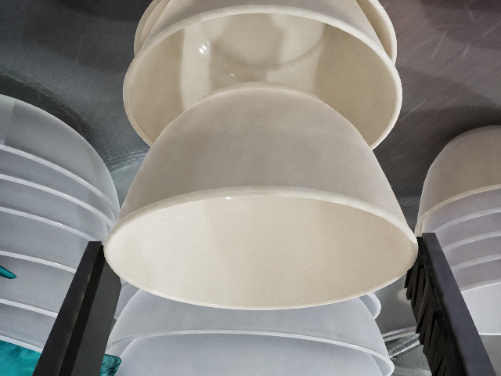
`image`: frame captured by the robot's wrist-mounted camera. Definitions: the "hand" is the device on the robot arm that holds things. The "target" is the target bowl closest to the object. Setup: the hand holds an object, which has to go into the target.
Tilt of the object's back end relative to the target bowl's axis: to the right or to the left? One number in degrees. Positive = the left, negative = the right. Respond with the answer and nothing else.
-1

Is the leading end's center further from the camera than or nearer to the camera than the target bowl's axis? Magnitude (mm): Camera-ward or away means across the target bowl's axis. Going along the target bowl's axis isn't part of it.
Further, 5.6 mm

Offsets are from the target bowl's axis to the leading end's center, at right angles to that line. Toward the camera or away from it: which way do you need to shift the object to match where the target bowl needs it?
Toward

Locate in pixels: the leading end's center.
(259, 128)

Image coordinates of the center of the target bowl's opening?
(261, 114)

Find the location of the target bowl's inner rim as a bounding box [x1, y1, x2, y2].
[129, 13, 396, 180]

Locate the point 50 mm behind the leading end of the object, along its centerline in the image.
(260, 265)

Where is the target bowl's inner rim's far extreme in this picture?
(260, 181)

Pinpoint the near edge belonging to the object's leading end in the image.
(260, 80)

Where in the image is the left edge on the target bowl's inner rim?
(130, 112)

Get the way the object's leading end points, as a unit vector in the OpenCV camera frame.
[0.00, -0.88, 0.48]

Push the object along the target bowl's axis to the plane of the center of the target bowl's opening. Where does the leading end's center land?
(259, 124)
